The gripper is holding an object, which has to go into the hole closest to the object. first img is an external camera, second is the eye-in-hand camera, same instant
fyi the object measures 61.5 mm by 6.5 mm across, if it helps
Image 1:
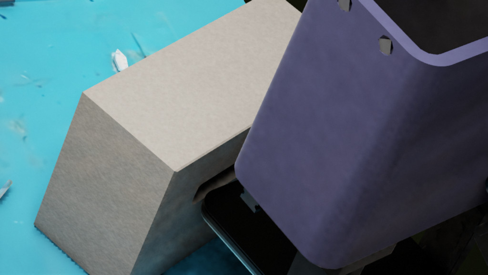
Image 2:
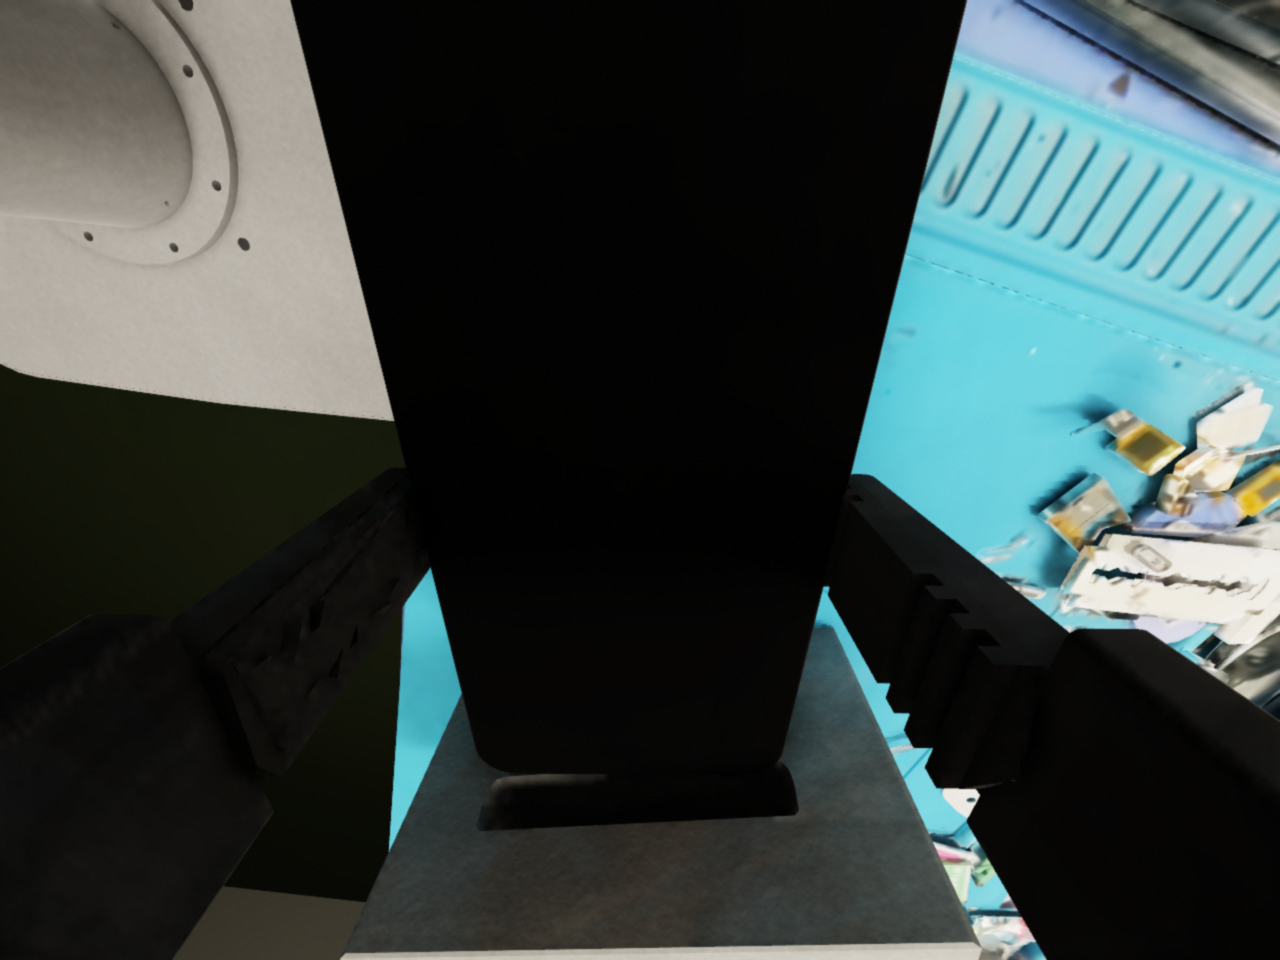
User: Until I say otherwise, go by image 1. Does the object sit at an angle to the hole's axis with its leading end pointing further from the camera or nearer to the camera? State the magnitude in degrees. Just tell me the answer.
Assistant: 8° further
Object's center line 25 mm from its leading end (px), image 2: [629, 681]
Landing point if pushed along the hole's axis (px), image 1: [249, 166]
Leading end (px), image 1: [258, 174]

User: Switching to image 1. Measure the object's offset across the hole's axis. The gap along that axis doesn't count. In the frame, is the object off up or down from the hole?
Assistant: down

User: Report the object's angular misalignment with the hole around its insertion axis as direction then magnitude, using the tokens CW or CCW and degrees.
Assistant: CCW 2

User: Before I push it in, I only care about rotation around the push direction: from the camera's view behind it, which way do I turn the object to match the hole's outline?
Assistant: Clockwise
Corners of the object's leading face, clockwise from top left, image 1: [202, 192], [317, 146], [312, 157], [197, 204]
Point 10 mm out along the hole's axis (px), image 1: [274, 177]
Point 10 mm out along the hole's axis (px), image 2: [623, 764]
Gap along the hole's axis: 4 mm

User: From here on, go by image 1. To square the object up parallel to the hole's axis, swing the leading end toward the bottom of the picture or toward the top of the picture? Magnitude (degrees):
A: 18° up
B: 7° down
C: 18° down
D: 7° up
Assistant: B

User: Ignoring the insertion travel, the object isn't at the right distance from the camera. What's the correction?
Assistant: Bring it closer to the camera.

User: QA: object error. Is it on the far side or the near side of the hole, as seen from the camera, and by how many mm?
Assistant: Far side, 3 mm
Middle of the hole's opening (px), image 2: [632, 794]
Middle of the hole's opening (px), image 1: [252, 159]
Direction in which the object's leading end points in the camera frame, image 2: [-0.01, 0.89, 0.45]
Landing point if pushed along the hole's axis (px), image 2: [633, 775]
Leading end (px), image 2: [629, 763]
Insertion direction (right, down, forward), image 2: [0.17, 0.89, 0.43]
